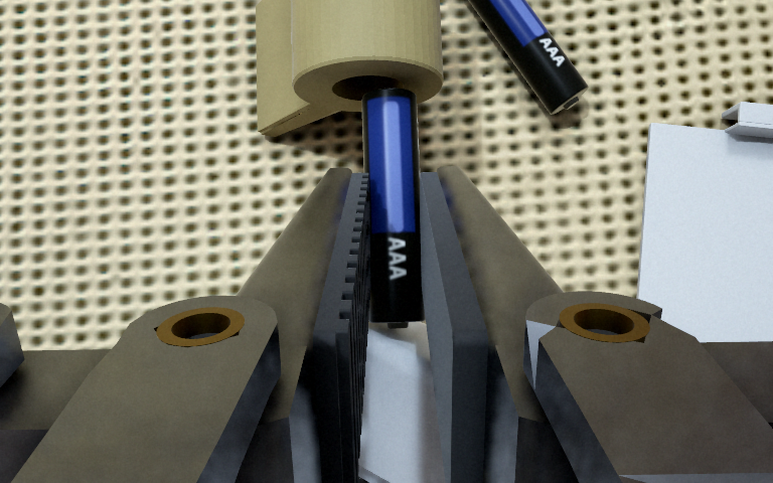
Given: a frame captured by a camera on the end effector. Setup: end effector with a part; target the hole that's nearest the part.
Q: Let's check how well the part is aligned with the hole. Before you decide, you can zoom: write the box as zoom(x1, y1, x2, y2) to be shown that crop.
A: zoom(270, 0, 540, 270)
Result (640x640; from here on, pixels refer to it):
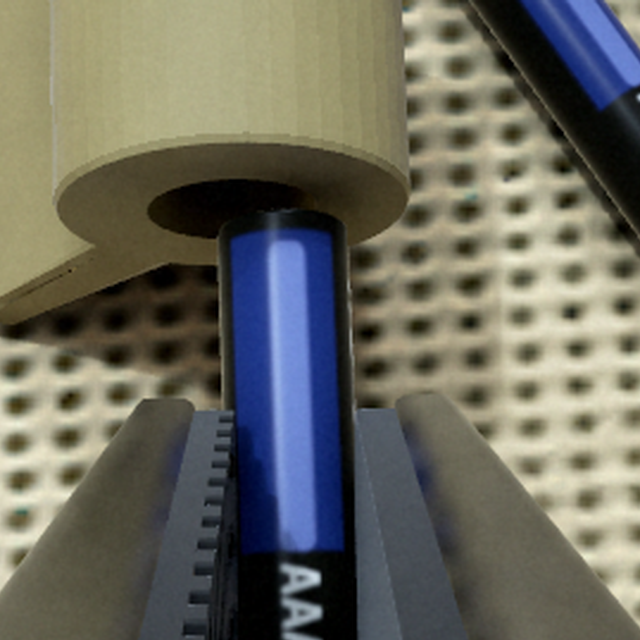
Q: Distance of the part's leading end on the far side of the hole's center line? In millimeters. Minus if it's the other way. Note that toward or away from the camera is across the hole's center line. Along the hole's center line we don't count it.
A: -2
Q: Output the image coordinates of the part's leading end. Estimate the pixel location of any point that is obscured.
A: [282, 226]
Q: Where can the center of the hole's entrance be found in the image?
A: [232, 210]
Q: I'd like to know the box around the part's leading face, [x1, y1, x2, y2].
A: [216, 202, 347, 247]
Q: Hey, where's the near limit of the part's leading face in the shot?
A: [282, 202]
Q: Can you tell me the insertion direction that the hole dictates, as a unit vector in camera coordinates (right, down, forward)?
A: [-0.03, -0.99, 0.10]
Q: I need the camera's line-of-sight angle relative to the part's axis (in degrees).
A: 70.3°
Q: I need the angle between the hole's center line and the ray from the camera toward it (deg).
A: 70.3°
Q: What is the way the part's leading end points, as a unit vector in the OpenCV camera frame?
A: [-0.04, -0.99, 0.12]
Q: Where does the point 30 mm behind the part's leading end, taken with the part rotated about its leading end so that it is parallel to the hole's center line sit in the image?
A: [295, 595]
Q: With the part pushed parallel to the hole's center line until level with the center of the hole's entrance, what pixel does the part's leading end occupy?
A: [281, 200]
